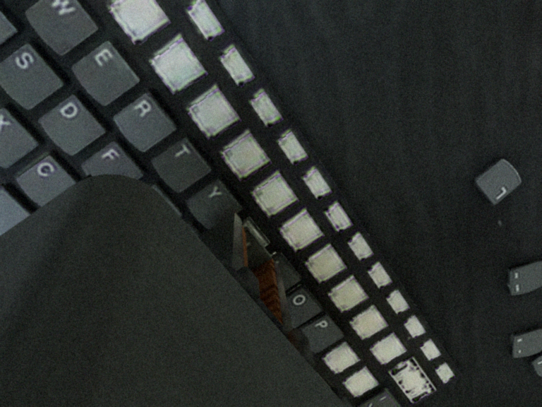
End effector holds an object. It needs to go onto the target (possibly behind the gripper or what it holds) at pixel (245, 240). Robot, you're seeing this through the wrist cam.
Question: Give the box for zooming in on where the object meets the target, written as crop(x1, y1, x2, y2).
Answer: crop(180, 170, 290, 280)
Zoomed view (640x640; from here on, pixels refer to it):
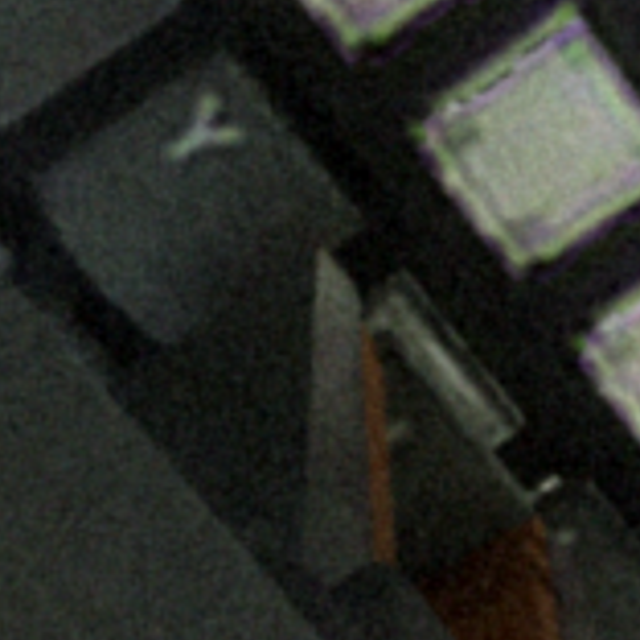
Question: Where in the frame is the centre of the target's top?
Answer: [380, 410]
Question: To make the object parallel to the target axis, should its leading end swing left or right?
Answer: left
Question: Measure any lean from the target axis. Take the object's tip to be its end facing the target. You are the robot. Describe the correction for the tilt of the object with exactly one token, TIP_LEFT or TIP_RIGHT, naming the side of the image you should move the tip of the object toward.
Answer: TIP_LEFT
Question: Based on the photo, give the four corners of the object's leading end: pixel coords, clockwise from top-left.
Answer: [175, 460], [390, 325], [538, 507], [327, 635]
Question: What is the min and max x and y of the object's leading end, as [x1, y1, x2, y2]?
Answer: [175, 325, 538, 635]
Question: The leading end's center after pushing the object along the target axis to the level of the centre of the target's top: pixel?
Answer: [327, 369]
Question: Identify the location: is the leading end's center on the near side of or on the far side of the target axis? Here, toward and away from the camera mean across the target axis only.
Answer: near side
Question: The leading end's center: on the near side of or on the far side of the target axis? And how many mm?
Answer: 3.9 mm to the near side
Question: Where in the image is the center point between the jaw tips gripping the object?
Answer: [348, 484]
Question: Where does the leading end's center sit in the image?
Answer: [358, 484]
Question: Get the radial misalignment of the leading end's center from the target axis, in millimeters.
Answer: 4.6
